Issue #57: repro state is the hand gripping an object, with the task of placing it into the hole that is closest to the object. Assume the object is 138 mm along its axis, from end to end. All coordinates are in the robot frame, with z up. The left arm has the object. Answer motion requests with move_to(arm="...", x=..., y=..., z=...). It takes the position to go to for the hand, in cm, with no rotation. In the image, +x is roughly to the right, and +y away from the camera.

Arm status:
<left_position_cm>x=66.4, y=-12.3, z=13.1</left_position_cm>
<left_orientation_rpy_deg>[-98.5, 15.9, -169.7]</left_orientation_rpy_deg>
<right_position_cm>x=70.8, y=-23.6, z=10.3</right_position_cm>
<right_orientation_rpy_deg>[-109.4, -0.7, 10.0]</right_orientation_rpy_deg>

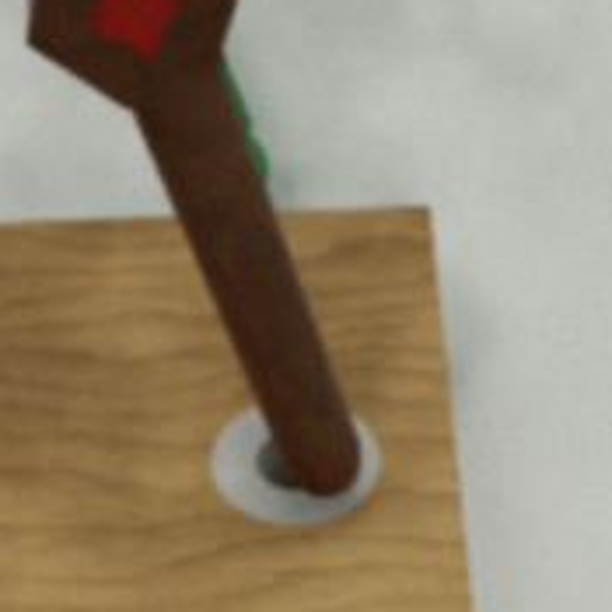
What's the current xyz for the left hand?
x=66.4, y=-12.3, z=13.1
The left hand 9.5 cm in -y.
move_to(arm="left", x=66.4, y=-21.8, z=13.1)
